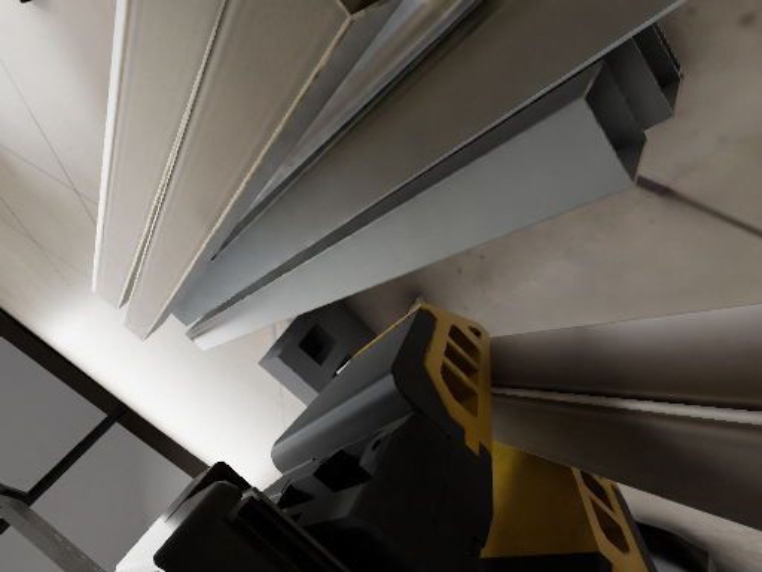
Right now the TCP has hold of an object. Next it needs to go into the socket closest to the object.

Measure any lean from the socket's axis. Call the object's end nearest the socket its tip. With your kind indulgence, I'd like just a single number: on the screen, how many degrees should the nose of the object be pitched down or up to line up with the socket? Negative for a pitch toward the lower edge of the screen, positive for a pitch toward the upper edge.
-3°

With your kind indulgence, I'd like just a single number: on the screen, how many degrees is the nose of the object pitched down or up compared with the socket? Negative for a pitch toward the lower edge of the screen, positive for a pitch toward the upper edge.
+3°

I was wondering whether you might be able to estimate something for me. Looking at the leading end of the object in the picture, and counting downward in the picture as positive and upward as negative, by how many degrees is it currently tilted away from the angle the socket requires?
-3°

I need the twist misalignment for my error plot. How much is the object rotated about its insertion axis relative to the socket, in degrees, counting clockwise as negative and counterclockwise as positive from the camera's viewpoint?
-10°

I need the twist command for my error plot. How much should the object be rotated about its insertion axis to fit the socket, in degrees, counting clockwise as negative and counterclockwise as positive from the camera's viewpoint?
10°

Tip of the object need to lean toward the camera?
Yes

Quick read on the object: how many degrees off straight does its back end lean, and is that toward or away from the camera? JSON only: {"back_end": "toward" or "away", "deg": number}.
{"back_end": "toward", "deg": 20}
